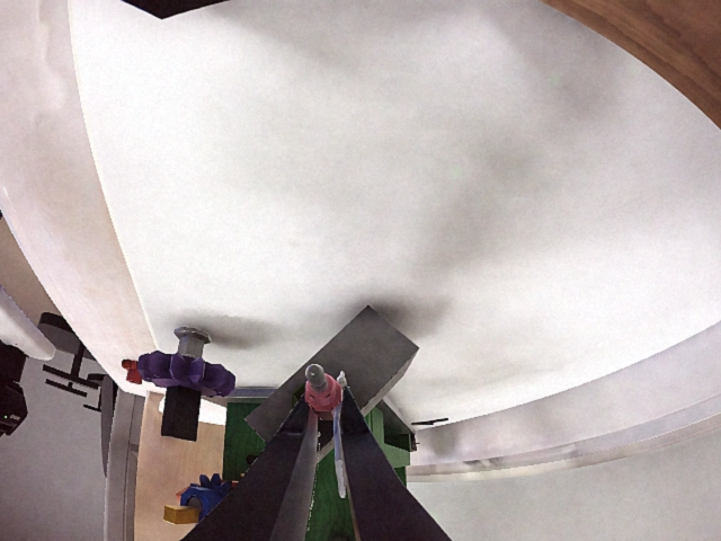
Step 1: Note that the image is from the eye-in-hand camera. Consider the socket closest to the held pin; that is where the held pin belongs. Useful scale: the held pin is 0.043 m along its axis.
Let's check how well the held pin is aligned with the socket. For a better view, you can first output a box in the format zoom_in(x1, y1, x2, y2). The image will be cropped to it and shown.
zoom_in(240, 350, 370, 480)
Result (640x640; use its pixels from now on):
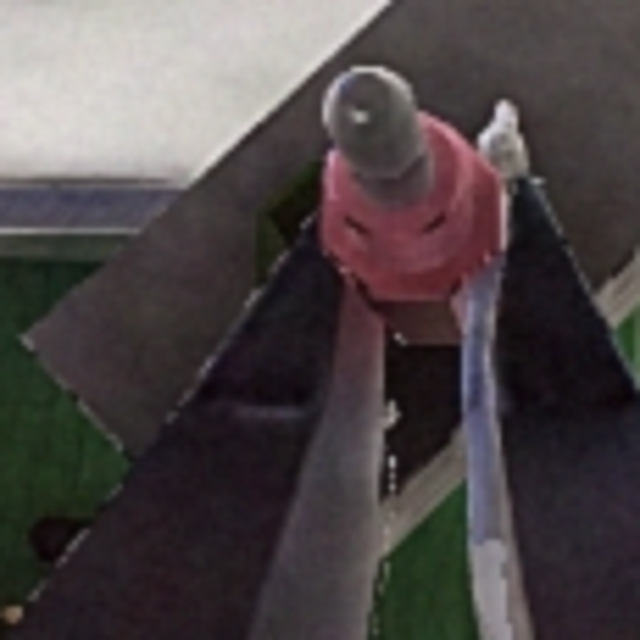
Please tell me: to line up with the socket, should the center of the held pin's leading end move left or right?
Left
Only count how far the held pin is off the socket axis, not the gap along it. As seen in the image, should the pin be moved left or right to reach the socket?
Left
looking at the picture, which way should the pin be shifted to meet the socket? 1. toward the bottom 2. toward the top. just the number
2
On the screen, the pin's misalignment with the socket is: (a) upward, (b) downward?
(b) downward
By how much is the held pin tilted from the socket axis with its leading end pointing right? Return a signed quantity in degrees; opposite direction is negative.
1
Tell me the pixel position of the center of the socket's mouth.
[346, 248]
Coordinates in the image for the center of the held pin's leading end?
[436, 271]
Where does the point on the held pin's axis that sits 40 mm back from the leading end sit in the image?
[370, 113]
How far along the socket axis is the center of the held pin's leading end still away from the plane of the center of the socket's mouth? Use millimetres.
Can't tell exactly from nearly end-on: roughly 3 to 17 mm. A look from the side would help.
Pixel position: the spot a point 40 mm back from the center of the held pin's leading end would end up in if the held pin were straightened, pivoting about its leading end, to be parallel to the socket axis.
[388, 118]
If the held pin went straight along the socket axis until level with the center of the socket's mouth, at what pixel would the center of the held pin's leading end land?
[443, 293]
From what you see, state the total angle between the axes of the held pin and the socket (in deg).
1°
